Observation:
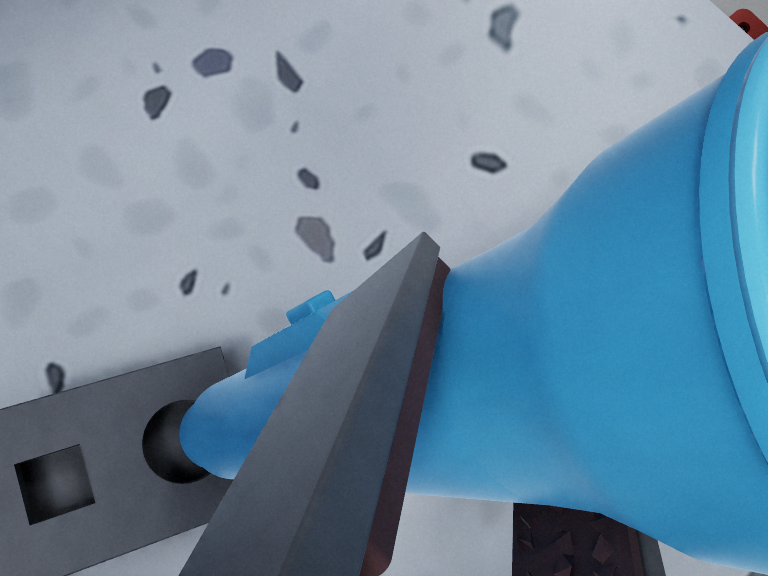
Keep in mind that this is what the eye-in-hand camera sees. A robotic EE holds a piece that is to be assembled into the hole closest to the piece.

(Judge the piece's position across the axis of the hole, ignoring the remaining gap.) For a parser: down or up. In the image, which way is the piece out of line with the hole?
up
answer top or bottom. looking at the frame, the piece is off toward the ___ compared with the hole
top
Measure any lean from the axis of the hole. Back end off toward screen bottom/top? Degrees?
Toward screen top, 2°
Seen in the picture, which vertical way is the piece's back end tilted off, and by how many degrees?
Up, 2°
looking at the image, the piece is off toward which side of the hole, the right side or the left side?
the right side
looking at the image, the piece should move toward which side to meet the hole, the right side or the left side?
the left side
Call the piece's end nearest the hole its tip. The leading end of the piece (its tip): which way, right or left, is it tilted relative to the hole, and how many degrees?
Left, 11°
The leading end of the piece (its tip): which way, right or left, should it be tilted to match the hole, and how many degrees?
Right, 11°
